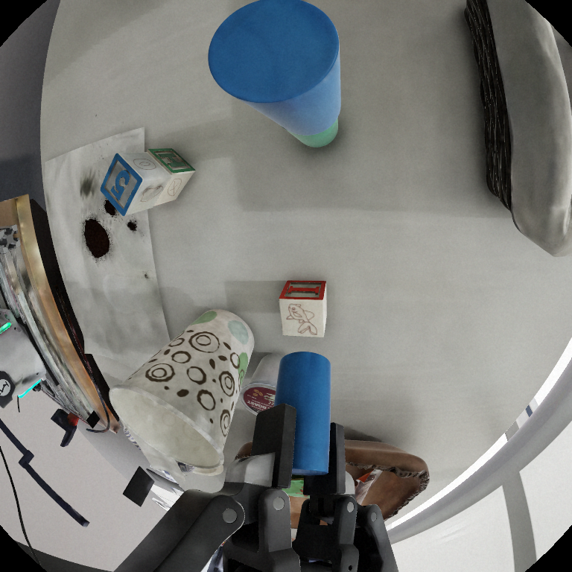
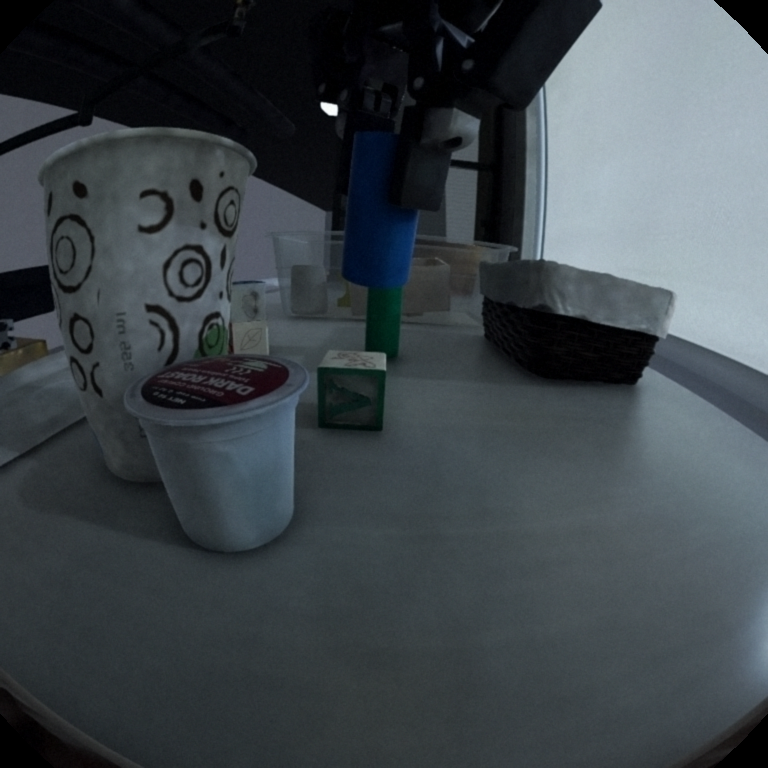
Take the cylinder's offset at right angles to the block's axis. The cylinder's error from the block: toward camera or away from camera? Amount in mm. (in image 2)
Toward camera, 6.2 mm.
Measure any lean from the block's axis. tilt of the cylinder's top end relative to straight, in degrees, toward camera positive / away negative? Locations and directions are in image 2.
+17°
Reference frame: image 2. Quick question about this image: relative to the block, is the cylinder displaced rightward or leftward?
It's displaced rightward.
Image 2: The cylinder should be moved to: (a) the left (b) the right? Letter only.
a
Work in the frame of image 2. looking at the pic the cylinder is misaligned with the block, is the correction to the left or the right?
to the left
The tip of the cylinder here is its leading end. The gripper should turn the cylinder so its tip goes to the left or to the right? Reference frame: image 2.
So the tip goes to the right.
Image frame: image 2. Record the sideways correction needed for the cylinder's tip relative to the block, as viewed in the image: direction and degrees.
Right, 3°
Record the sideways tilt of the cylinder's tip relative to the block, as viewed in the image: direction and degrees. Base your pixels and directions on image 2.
Left, 3°
